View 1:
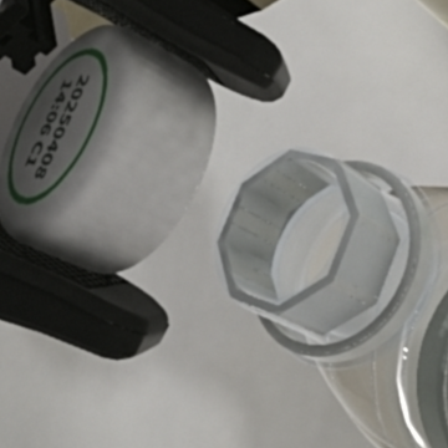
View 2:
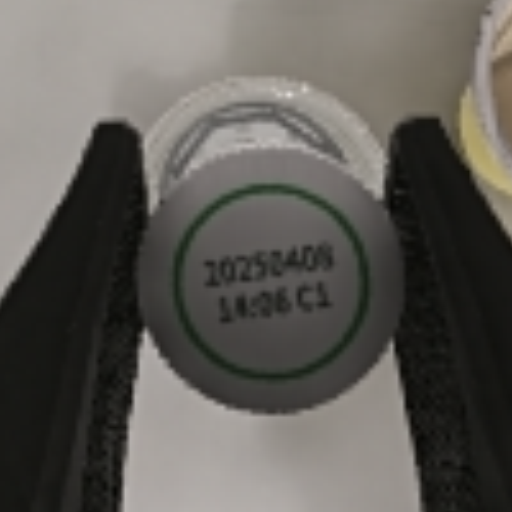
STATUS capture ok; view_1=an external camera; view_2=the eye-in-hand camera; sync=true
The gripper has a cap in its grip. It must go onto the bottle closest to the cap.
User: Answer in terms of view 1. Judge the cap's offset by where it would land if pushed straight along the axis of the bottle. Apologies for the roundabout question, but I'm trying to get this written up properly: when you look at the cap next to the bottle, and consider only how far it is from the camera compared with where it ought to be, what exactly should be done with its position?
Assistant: Move it closer to the camera
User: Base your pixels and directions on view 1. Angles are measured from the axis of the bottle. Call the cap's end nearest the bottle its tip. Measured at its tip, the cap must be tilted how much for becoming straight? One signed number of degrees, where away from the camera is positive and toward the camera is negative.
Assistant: +9°
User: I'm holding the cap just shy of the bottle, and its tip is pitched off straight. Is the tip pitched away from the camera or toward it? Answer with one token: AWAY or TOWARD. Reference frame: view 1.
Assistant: TOWARD
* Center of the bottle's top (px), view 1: (280, 227)
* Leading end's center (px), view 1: (142, 167)
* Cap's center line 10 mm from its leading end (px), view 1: (82, 138)
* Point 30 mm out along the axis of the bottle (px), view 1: (132, 146)
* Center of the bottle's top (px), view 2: (254, 192)
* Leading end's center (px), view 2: (267, 262)
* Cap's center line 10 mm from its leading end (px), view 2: (269, 276)
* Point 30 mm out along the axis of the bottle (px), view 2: (250, 176)
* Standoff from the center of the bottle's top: 19 mm
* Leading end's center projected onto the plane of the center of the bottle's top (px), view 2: (267, 261)
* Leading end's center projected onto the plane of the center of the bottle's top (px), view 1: (232, 215)
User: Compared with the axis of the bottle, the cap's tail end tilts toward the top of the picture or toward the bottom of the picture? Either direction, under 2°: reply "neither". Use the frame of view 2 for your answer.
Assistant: Down
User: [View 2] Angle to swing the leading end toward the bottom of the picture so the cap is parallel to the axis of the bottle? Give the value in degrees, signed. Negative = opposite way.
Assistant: 9
